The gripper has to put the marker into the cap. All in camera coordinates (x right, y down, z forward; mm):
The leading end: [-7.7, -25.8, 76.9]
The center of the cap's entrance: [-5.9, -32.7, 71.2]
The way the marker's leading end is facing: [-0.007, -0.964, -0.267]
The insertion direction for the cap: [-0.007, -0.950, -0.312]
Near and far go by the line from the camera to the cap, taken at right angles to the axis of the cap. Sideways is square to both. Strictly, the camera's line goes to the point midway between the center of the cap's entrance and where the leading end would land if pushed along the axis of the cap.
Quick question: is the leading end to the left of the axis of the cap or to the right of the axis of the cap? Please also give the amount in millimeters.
Left, 1.7 mm

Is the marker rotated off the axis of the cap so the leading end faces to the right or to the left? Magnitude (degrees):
0°

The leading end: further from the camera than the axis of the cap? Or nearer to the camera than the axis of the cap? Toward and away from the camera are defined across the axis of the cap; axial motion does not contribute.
Further

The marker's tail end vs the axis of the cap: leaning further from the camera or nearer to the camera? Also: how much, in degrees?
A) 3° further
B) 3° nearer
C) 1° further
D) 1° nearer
B
